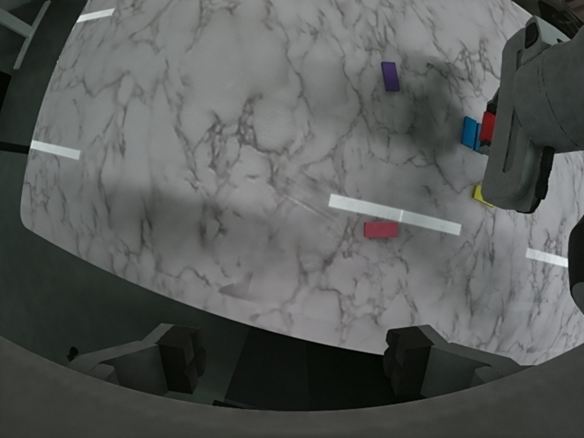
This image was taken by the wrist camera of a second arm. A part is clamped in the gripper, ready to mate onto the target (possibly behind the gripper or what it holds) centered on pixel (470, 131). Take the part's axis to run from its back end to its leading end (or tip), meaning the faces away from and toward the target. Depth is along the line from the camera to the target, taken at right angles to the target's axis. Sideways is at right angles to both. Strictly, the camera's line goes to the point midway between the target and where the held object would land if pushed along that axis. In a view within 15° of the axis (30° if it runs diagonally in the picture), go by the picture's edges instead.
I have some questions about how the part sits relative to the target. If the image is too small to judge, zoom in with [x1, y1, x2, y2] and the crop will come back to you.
[420, 60, 520, 160]
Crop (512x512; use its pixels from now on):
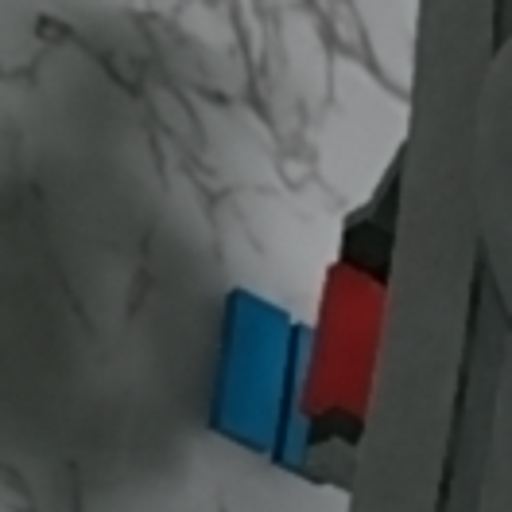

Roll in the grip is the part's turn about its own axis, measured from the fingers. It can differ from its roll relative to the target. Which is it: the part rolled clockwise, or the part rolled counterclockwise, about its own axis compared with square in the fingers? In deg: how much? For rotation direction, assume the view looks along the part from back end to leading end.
clockwise, 2°

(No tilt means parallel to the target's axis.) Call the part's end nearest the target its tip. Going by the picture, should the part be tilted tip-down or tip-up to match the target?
tip-down

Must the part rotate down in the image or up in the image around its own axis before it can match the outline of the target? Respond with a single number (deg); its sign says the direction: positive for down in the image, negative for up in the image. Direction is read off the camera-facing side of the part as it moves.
+3

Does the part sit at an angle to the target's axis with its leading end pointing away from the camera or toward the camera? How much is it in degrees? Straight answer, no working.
away, 3°

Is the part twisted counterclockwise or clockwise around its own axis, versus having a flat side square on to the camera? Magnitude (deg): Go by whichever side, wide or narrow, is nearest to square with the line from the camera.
clockwise, 35°
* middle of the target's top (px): (257, 367)
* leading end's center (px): (339, 354)
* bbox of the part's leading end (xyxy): [295, 263, 379, 446]
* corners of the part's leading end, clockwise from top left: (326, 263), (379, 296), (349, 446), (295, 414)
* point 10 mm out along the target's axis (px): (277, 360)
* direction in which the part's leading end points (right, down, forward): [0.03, -0.15, 0.99]
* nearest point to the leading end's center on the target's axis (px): (334, 338)
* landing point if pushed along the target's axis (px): (262, 382)
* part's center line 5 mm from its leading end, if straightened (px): (350, 350)
